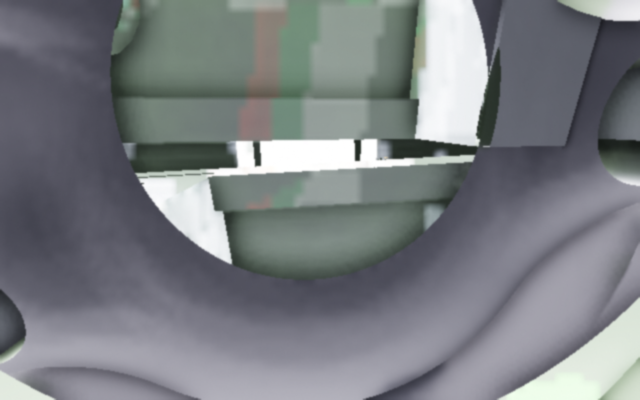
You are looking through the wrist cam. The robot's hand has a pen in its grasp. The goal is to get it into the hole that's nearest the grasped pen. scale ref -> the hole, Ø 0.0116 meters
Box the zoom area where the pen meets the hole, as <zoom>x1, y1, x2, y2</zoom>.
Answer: <zoom>250, 110, 350, 210</zoom>
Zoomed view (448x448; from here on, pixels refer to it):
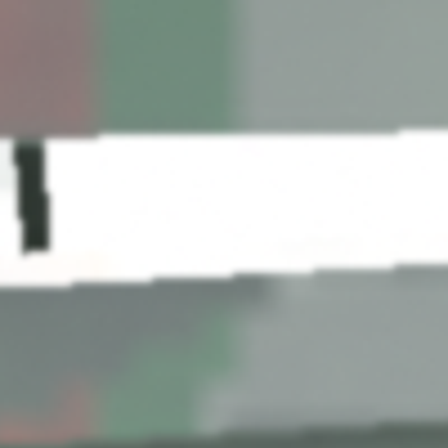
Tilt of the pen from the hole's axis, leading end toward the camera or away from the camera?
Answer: away
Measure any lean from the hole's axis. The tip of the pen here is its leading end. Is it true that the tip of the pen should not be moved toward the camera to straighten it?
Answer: No
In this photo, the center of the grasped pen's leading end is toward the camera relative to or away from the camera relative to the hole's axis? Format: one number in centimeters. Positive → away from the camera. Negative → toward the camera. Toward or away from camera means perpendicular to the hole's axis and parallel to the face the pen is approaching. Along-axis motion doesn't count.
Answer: -0.43
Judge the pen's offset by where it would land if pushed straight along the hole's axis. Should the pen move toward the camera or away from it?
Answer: away
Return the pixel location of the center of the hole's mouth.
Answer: (319, 124)
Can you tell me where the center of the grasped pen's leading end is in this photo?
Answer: (248, 139)
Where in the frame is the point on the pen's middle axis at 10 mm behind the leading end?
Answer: (251, 204)
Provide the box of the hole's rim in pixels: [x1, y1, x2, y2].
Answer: [275, 100, 363, 147]
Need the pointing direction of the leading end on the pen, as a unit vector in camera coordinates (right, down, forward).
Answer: [-0.07, -0.90, 0.42]
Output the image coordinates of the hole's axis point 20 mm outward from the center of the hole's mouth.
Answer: (328, 264)
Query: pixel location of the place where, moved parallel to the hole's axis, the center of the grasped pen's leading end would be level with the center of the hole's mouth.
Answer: (246, 110)
